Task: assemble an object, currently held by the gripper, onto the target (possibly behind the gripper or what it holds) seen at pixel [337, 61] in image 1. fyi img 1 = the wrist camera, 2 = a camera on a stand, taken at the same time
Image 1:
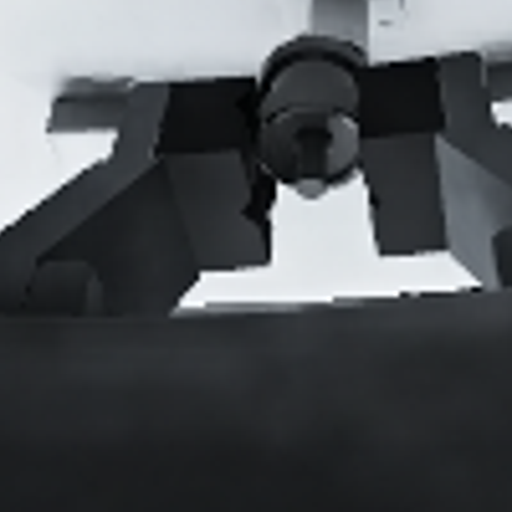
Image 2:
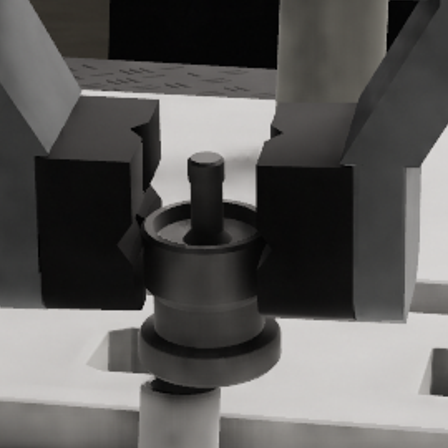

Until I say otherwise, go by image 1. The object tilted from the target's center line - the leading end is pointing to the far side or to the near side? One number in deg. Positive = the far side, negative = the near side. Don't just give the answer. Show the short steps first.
Leading end at (316, 81)
20 mm back along its center line: (311, 177)
If it were straight, that would be at (312, 201)
The difference has a component of 21.2 px to the near side
At about 5.51 px/mm, that's 21.2 / 5.51 = 3.8 mm
Its rear end leans asin(3.8 / 20) = 11° that way, so its leading end points to the far side
=> 11
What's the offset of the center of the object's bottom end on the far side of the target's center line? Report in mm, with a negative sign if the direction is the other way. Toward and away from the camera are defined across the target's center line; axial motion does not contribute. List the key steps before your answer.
Image 1: leading end at (316, 81), target at (337, 61)
Image 2: leading end at (209, 357), target at (180, 384)
Let g be the gap along the axis, d the offset away from image 1's camera, and s the offset to the right in image 1
s ≈ -2.7 mm
In image 1 it looks 2.7 mm out along the axis: 0.68 g + 0.73 d + 0.01 s = 2.7
In image 2 it looks 2.8 mm out along the axis: 0.96 g + 0.26 d + 0.08 s = 2.8
Solving: g = 2.8 mm, d = 1.1 mm
=> 1.1
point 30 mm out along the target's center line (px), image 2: (190, 95)
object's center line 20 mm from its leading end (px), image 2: (206, 177)
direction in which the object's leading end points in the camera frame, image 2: [0.05, 0.88, 0.48]
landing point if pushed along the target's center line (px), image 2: (209, 384)
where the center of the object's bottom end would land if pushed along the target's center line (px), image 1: (316, 66)
